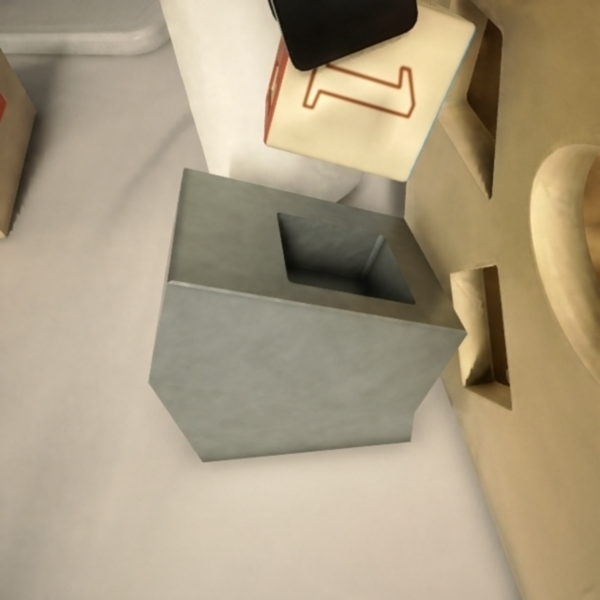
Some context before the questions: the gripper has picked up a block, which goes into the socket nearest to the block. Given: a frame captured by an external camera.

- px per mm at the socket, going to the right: 3.5
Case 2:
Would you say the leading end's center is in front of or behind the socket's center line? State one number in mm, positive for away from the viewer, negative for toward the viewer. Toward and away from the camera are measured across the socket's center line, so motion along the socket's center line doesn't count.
-15.0
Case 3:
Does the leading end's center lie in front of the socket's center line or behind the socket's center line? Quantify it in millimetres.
15.0 mm in front
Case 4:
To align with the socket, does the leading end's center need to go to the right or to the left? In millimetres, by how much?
13.2 mm right
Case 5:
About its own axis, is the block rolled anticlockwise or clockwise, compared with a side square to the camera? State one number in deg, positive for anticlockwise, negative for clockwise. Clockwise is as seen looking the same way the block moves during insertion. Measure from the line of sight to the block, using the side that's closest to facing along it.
+11
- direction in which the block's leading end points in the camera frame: [-0.27, 0.77, 0.58]
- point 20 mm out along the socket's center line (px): (368, 193)
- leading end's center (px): (330, 139)
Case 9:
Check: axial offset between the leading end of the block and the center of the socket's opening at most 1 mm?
no
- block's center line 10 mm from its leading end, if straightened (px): (346, 94)
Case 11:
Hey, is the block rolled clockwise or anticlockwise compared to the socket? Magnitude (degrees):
5 deg clockwise
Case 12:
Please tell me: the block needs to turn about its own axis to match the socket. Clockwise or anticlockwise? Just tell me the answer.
anticlockwise
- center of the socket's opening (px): (342, 255)
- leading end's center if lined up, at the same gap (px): (390, 142)
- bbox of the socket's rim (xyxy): [276, 211, 417, 305]
